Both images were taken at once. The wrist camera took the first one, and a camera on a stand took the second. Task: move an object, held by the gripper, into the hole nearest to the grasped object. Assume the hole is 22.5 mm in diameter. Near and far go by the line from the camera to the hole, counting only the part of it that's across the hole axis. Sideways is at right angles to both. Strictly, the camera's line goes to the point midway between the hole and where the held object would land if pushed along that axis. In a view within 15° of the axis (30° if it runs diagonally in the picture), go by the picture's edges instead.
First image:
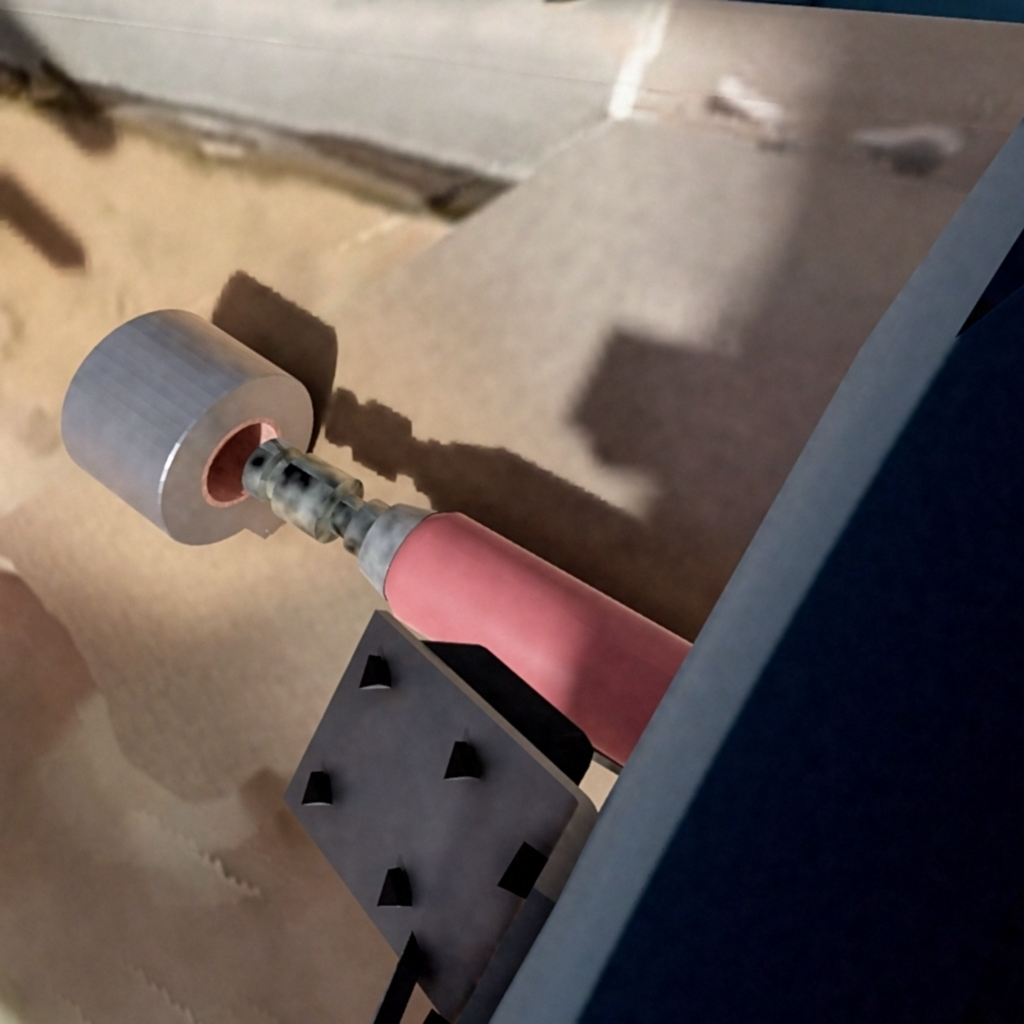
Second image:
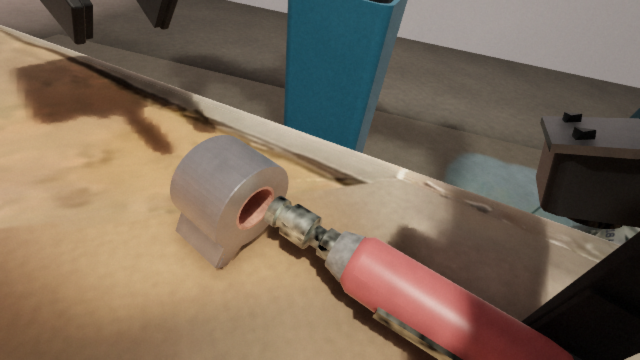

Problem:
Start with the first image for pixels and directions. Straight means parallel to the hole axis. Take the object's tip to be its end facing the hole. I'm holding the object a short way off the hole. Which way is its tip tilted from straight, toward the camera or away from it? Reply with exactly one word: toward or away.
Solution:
away
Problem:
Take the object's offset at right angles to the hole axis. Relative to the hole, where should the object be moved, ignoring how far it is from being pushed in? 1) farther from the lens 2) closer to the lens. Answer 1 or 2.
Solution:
1
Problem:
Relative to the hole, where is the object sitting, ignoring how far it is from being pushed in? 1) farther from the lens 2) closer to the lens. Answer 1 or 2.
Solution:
2
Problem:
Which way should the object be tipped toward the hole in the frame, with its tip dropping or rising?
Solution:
rising
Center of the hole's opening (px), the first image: x=243, y=463
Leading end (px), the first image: x=262, y=464
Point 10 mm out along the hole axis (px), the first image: x=272, y=484
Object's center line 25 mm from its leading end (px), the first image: x=343, y=513
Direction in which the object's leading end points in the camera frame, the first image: [-0.83, -0.47, 0.30]
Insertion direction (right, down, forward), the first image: [-0.81, -0.52, 0.27]
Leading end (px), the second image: x=272, y=208
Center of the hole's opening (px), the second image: x=256, y=208
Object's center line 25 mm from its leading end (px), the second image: x=314, y=234
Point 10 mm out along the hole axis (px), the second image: x=270, y=219
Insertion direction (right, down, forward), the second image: [-0.79, -0.50, 0.36]
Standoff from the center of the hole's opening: 7.2 mm
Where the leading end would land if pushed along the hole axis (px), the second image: x=262, y=200
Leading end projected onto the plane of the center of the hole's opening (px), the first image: x=241, y=449
